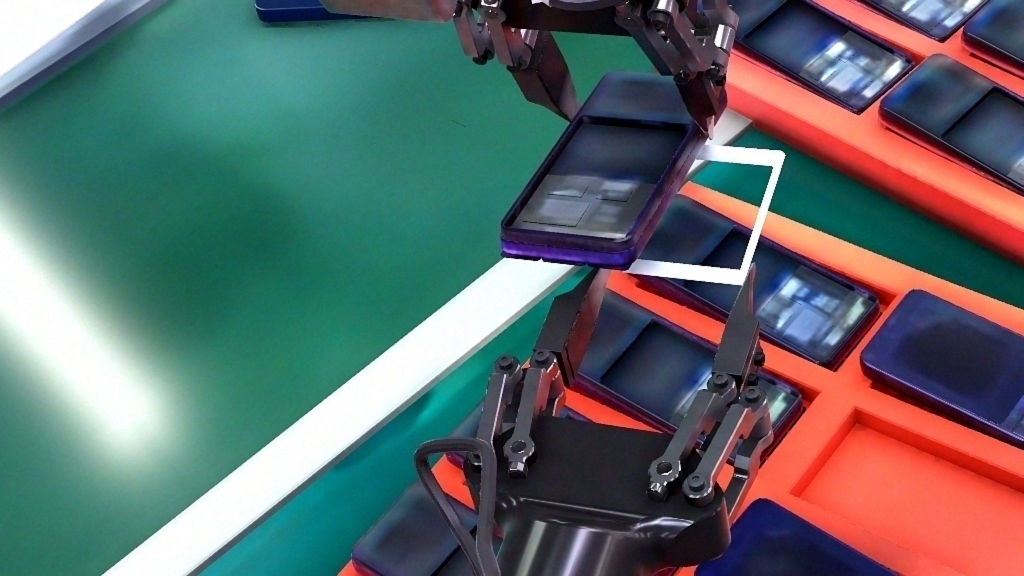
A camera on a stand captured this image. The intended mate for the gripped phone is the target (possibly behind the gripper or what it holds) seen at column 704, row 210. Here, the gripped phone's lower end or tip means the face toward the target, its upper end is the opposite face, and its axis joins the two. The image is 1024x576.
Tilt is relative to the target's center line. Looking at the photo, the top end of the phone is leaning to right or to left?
right
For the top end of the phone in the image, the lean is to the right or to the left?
right
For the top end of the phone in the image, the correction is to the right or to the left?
left
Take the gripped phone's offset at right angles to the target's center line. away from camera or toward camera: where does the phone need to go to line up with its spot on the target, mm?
toward camera, 12.1 mm
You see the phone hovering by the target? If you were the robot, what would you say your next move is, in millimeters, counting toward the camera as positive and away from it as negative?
+12.1 mm
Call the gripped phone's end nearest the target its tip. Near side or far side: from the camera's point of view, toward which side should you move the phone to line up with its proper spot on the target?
Near side
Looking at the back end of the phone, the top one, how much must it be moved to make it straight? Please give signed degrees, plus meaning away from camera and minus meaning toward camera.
-12.4°
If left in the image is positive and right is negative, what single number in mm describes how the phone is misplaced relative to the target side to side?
+29.8 mm
